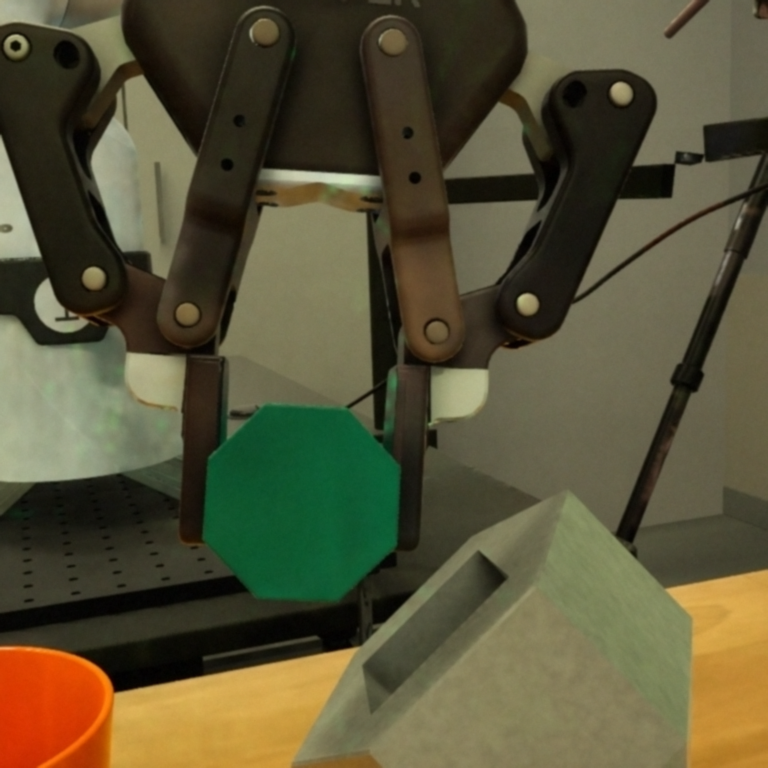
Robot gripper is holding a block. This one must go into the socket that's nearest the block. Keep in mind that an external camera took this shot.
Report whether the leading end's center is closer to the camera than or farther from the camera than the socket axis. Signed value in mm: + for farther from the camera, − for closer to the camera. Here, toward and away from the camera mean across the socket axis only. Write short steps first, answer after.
Leading end at (361, 559), socket at (429, 624)
Gap along the axis ≈ 22.4 mm
Pushed straight in, it lands at (435, 635)
Its miss has a component of 11.3 px closer to the camera
Scale that way ≈ 1.08 px/mm
Offset = 11.3 / 1.08 = 10.5 mm
Answer: -10.5
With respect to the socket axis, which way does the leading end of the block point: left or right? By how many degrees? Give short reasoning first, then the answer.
Leading end at (361, 559)
30 mm back along its center line: (264, 455)
If it were straight, that would be at (261, 457)
The difference has a component of 3.4 px right
At about 4.81 px/mm, that's 3.4 / 4.81 = 0.7 mm
Its tail end leans asin(0.7 / 30) = 1° that way, so its leading end points left
Answer: left, 1 degree
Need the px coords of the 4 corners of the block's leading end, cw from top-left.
(326, 575), (385, 519), (402, 541), (332, 608)
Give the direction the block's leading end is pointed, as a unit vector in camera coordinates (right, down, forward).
[0.68, 0.74, 0.04]
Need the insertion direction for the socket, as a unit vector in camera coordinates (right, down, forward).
[0.70, 0.72, 0.03]
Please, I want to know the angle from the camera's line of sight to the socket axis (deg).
77 degrees
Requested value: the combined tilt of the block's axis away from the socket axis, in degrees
2 degrees
